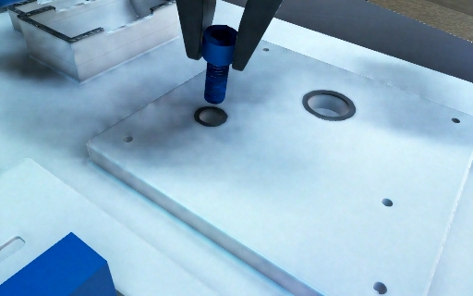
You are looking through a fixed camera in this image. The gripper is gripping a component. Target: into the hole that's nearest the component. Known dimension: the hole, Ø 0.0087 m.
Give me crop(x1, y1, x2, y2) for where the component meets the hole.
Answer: crop(120, 20, 270, 170)
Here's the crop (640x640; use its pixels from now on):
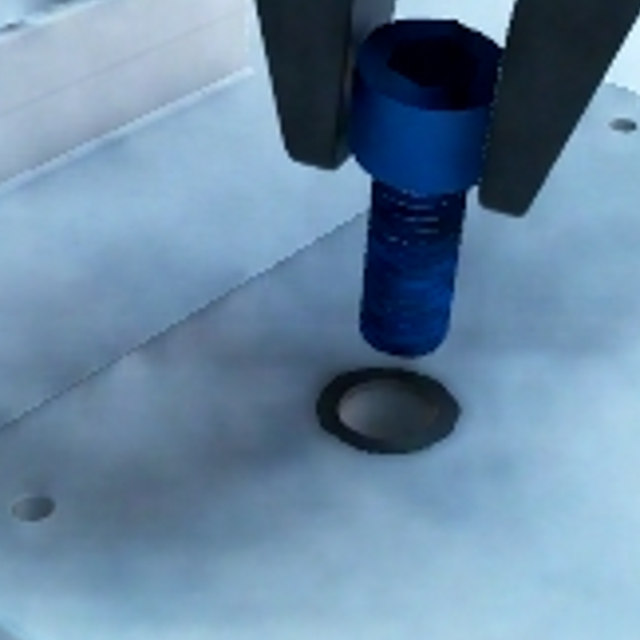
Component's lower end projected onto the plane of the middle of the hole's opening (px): (401, 379)
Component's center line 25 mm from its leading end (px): (431, 93)
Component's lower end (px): (403, 331)
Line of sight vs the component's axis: 47°
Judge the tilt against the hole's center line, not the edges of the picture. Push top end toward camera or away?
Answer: away
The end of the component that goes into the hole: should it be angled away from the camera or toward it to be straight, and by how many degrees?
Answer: Toward the camera, 9°
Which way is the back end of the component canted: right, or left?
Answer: It's canted right.
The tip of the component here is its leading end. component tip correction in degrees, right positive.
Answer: 4
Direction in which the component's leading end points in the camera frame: [-0.13, 0.63, 0.76]
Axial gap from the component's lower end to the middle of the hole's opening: 5.3 mm
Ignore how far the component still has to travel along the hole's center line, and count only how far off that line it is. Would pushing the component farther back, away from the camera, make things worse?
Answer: Yes
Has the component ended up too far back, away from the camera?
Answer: Yes
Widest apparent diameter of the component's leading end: 89 px
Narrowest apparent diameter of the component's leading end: 61 px
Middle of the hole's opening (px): (387, 409)
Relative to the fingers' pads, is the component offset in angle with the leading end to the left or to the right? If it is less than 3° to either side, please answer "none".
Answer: none
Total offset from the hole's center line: 4.6 mm
